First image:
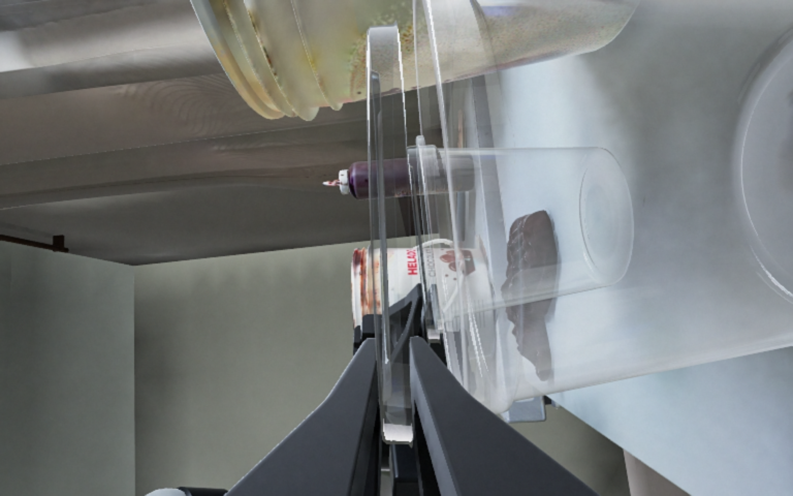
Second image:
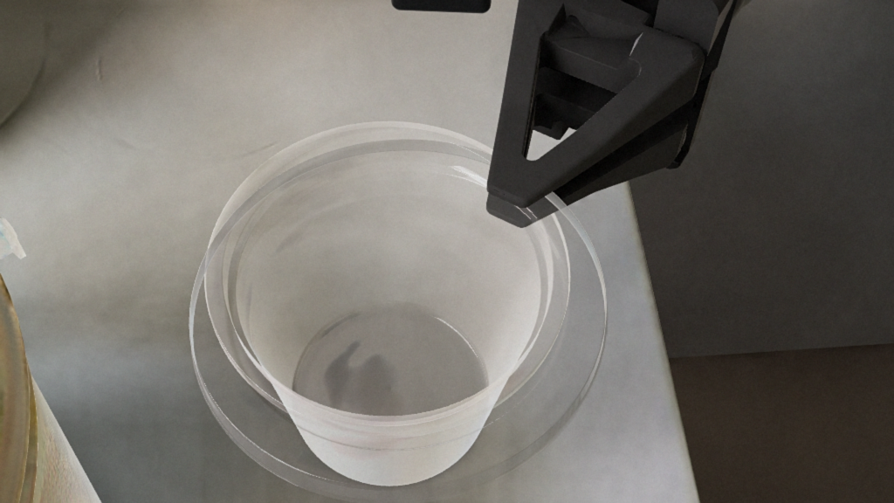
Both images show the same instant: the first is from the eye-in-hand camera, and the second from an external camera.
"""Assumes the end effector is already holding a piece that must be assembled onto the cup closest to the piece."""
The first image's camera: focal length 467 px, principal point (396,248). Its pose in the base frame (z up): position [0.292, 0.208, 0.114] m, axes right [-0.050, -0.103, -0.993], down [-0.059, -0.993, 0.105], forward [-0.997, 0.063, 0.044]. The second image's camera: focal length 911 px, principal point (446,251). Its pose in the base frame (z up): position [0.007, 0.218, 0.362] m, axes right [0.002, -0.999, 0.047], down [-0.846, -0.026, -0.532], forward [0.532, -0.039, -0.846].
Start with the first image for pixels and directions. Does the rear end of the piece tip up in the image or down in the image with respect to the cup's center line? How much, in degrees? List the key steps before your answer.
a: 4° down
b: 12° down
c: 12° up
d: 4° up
Leading end at (400,236)
10 mm back along its center line: (370,237)
If it were straight, that would be at (370,239)
The difference has a component of 2.2 px up in the image
At about 3.08 px/mm, that's 2.2 / 3.08 = 0.7 mm
Its rear end leans asin(0.7 / 10) = 4° that way, so its leading end points down in the image
Answer: d

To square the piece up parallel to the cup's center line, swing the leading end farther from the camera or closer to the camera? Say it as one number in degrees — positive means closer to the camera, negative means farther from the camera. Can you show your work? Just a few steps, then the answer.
If it were straight, the piece would be seen about 92° from end-on
It's seen about 88° from end-on
Its rear end leans 92 - 88 = 4° closer to the camera, so its leading end points farther from the camera
Answer: 4

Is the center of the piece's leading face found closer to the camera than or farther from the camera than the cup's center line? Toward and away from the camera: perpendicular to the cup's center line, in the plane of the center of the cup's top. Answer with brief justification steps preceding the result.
The first image: leading end at (400,236), cup at (435,211)
The second image: leading end at (399,303), cup at (389,259)
Let g be the gap along the axis, d the offset away from the first image's camera, and s the offset downward in the first image
s ≈ 6.2 mm
In the first image it looks 11.8 mm out along the axis: 1.0 g + 0.05 d = 11.8
In the second image it looks -13.4 mm out along the axis: 0.52 g - 0.84 d - 0.13 s = -13.4
Solving: g = 10.7 mm, d = 21.6 mm
Answer: Farther
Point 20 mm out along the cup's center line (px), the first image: (363,219)
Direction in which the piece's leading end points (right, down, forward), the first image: [1.00, -0.04, 0.02]
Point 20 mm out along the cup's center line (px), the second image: (389,225)
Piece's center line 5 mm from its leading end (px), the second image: (398,294)
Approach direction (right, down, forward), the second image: [-0.05, 0.53, 0.85]
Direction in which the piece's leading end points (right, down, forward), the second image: [0.02, 0.59, 0.81]
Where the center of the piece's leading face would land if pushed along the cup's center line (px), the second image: (399,320)
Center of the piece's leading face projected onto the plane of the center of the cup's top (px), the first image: (434,232)
